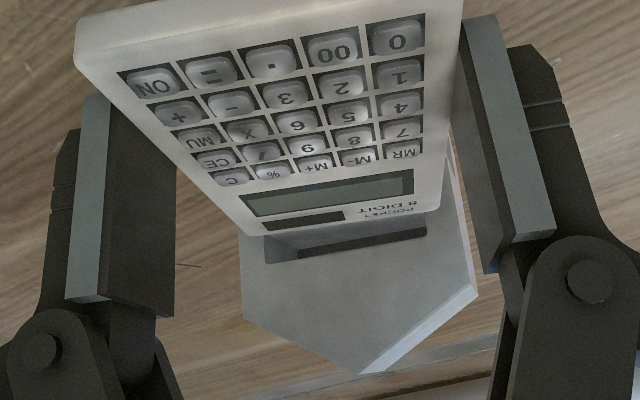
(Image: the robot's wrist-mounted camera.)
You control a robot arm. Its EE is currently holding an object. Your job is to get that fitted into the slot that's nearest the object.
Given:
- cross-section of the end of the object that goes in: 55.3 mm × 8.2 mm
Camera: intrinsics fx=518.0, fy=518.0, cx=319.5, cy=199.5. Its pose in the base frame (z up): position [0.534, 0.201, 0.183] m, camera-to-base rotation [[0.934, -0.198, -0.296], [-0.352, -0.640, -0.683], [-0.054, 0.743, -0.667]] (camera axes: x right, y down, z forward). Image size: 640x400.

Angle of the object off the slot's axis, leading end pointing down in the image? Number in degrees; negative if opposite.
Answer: 4

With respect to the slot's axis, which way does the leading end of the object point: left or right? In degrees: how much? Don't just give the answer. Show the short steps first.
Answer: Leading end at [340, 212]
50 mm back along its center line: [306, 129]
If it were straight, that would be at [263, 150]
The difference has a component of 40.6 px right
At about 4.68 px/mm, that's 40.6 / 4.68 = 8.7 mm
Its rear end leans asin(8.7 / 50) = 10° that way, so its leading end points left
Final answer: Left, 10°

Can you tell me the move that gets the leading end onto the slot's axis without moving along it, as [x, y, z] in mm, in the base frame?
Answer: [-9.5, 0.5, -1.1]

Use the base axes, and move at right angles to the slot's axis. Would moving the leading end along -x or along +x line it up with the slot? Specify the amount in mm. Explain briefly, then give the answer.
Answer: Move right ≈ -9.6 mm, along [0.99, -0.05, 0.10]
Move down in the image ≈ -0.2 mm, along [-0.11, -0.42, 0.90]
x: -9.6 × 0.99 + -0.2 × -0.11 = -9.5 mm
Final answer: -x, 9.5 mm

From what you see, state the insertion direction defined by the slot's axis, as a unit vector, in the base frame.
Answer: [0.00, -0.91, -0.42]

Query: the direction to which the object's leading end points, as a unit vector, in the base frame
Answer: [-0.18, -0.91, -0.37]

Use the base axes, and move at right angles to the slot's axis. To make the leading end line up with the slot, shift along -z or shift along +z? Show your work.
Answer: Move right ≈ -9.6 mm, along [0.99, -0.05, 0.10]
Move down in the image ≈ -0.2 mm, along [-0.11, -0.42, 0.90]
z: -9.6 × 0.1 + -0.2 × 0.9 = -1.1 mm
Final answer: -z

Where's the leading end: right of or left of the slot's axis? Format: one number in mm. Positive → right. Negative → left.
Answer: 9.6

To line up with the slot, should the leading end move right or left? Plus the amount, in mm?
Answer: Left, 9.6 mm

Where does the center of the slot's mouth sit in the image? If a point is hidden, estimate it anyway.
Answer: [340, 235]

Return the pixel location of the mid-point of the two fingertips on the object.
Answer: [294, 97]

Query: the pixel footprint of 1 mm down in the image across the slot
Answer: 2.8

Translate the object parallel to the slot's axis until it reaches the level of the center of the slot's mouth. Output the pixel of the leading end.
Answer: [367, 233]
